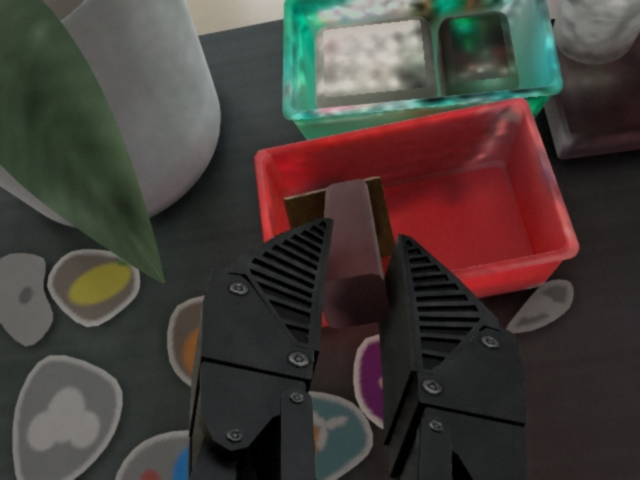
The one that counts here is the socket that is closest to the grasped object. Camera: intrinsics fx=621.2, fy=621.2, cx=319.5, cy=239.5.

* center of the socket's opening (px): (353,223)
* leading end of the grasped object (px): (348,197)
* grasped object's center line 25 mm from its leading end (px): (349,214)
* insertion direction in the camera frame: [-0.11, -0.10, 0.99]
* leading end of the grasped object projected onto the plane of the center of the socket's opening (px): (346,197)
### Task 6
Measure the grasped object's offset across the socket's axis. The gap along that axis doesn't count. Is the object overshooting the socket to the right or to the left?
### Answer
left
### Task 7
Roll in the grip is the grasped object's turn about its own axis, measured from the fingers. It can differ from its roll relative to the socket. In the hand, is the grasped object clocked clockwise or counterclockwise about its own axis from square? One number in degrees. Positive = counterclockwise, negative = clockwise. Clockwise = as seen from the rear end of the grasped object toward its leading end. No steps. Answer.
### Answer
24
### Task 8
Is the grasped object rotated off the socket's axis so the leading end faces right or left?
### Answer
right
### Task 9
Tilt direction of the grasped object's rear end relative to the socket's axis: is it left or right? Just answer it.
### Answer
left
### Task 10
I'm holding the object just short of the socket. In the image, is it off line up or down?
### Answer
up
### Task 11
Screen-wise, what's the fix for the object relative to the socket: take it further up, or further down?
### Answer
Take it further down on the screen.
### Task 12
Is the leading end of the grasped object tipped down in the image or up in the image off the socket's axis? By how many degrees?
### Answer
up, 14°
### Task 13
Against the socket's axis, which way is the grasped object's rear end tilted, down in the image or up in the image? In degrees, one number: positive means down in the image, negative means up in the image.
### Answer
14
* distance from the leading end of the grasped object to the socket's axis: 12.6 mm
